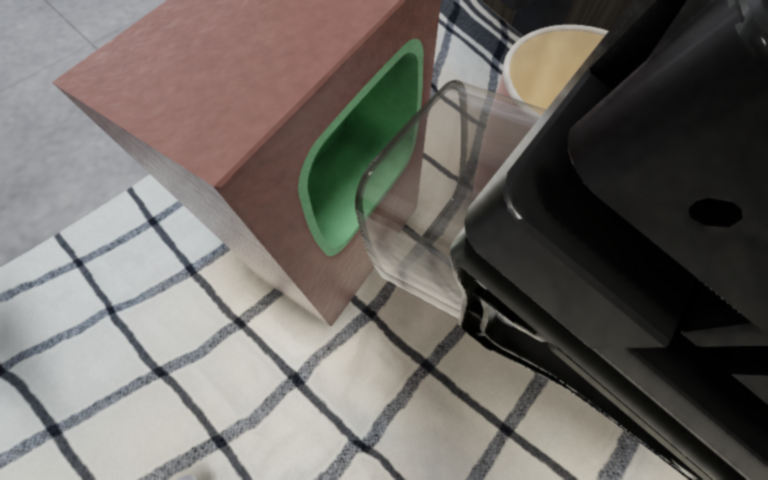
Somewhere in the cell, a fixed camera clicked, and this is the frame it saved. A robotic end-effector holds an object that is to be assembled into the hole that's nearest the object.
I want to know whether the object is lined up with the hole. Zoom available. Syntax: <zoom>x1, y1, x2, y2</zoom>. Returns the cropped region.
<zoom>200, 0, 540, 340</zoom>
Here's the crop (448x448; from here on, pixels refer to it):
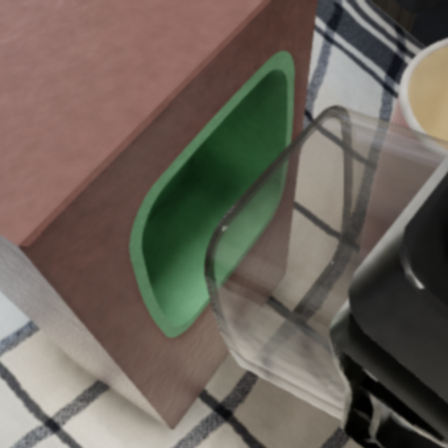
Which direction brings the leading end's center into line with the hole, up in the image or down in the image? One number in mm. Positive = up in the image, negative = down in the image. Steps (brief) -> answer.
Leading end at (288, 247), hole at (226, 212)
Gap along the axis ≈ 22.5 mm
Pushed straight in, it lands at (224, 213)
Its miss has a component of 1.1 px down in the image
Scale that way ≈ 3.36 px/mm
Offset = 1.1 / 3.36 = 0.3 mm
Answer: 0.3
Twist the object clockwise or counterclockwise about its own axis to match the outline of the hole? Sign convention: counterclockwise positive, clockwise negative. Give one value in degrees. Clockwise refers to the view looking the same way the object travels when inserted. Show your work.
Across its leading end, its midline runs from (218, 331) to (347, 177)
Matched to the hole, that would run from (220, 334) to (347, 173)
So it's rolled about 3° clockwise
Answer: 3
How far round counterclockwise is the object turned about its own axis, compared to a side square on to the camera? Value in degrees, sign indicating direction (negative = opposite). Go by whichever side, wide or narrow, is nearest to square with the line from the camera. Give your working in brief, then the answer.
Across its leading end, its midline runs from (218, 331) to (347, 177)
Square to the camera, that would run from (243, 349) to (337, 137)
So it's rolled about 34° clockwise
Answer: -34
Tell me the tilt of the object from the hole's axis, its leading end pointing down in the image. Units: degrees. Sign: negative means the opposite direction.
4
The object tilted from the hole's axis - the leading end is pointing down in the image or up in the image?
Down
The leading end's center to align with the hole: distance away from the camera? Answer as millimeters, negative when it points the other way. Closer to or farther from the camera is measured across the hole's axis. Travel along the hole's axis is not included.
0.6
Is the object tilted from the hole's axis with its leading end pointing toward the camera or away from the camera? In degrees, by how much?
Away, 12 degrees
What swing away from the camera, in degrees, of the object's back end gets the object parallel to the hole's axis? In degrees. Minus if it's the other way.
12
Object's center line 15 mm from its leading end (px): (334, 267)
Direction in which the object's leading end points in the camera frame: [-0.78, -0.43, 0.45]
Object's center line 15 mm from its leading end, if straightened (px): (334, 272)
